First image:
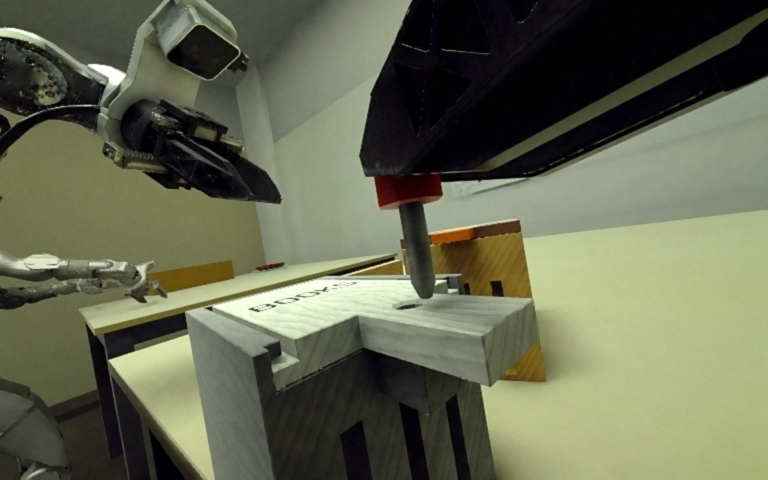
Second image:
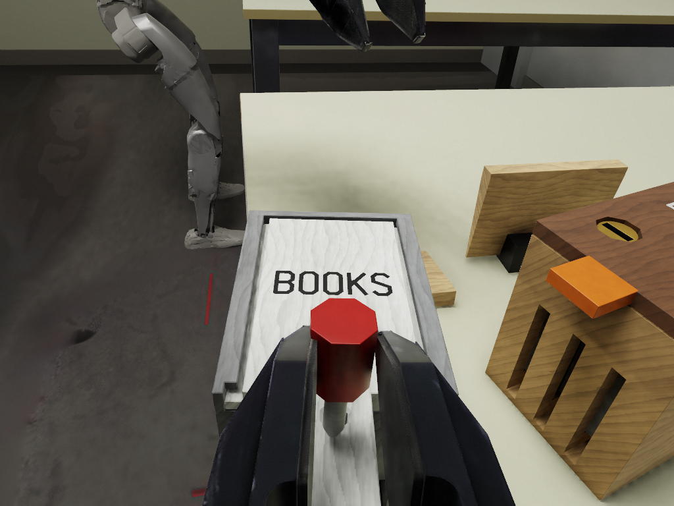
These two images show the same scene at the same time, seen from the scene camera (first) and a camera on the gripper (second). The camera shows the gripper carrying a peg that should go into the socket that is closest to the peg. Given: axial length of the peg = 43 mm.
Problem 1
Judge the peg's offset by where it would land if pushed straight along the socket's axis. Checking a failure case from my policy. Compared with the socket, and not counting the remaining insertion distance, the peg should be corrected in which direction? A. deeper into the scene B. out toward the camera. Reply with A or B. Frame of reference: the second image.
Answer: A
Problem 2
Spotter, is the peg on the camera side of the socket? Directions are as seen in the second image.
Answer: Yes
